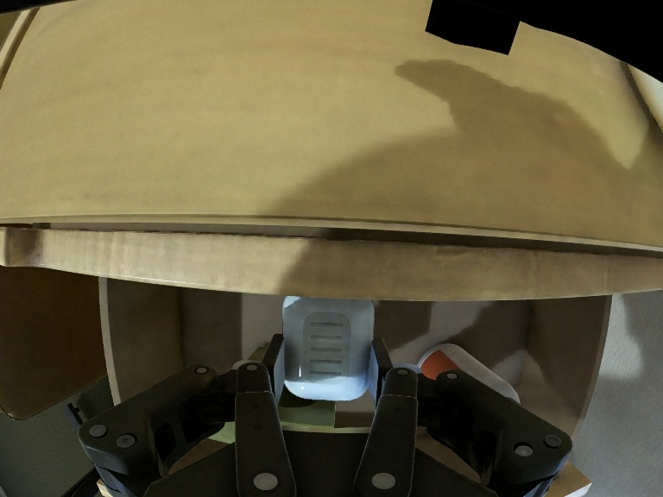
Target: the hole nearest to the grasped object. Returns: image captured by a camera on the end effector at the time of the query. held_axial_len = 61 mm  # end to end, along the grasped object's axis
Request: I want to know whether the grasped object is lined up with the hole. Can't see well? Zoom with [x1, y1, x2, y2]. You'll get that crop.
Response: [230, 147, 580, 497]
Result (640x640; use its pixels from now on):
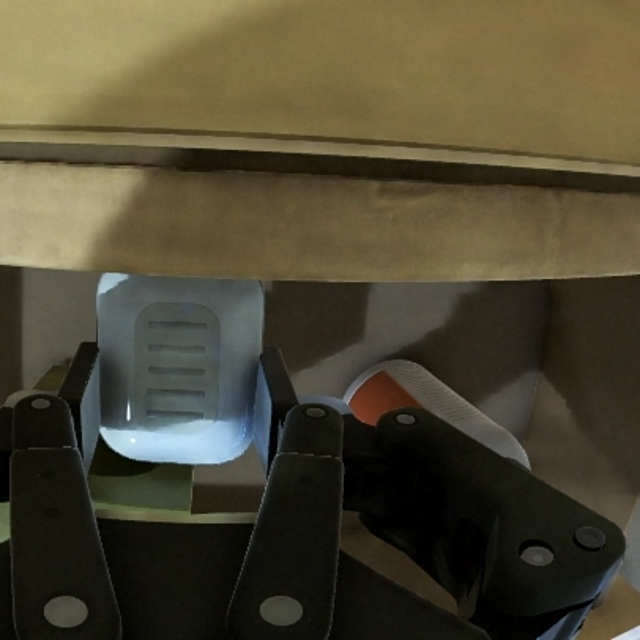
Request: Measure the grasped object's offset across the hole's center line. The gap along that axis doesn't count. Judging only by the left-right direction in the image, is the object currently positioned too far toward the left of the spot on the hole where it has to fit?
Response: No
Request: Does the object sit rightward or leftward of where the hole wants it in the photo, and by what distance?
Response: Rightward, 27 mm
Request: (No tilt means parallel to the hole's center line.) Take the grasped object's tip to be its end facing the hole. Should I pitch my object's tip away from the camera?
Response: Yes.
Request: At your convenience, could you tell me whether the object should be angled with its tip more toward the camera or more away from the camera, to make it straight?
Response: Away
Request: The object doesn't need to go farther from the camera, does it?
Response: Yes, it does.
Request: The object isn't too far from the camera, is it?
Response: No, it isn't.
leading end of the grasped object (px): (176, 460)
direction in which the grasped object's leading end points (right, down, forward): [-0.03, 1.00, -0.08]
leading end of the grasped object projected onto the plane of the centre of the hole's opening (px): (175, 471)
